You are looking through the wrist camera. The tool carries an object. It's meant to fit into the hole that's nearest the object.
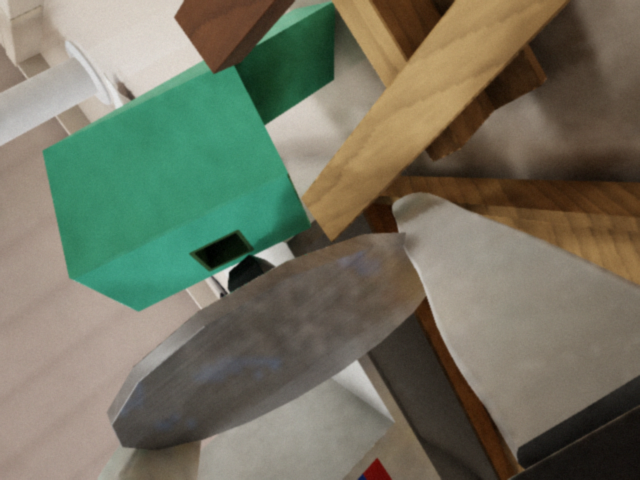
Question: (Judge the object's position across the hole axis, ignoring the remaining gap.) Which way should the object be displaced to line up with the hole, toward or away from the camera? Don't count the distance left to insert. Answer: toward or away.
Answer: toward

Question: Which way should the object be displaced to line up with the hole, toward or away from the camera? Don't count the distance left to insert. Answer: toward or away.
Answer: toward

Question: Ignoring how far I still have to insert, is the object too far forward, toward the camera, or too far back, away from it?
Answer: It's too far back.

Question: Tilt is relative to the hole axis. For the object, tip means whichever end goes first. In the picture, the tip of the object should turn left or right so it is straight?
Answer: right

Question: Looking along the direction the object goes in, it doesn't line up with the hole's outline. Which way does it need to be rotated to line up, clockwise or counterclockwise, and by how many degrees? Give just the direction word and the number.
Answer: clockwise 19.4

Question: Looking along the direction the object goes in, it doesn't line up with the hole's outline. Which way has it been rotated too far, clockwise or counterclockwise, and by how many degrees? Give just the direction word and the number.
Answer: counterclockwise 19.4

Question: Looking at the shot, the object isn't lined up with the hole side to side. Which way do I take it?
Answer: Left

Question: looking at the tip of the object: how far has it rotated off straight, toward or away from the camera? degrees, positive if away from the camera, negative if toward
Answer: +2.3°
